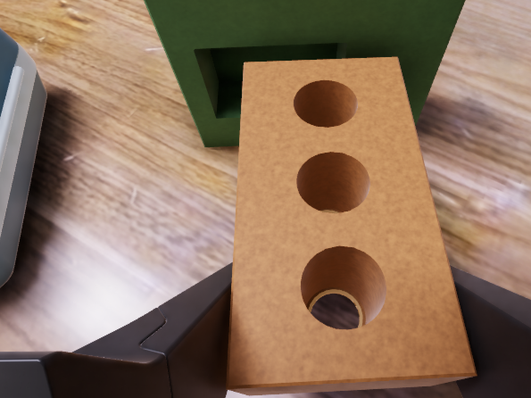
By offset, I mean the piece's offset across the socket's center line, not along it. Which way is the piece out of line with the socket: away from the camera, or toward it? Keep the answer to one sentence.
It is out of line toward the camera.
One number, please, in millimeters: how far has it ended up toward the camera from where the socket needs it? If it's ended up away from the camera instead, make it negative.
+3.1 mm
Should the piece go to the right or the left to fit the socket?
It should go to the left.
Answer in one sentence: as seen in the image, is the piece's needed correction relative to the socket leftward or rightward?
Its needed correction is leftward.
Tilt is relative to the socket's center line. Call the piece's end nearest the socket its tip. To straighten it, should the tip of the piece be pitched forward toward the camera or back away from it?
The tip should be pitched forward toward the camera.
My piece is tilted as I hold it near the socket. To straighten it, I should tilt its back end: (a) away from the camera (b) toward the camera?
a
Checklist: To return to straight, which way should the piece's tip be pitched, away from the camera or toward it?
The tip should be pitched 2° toward the camera.
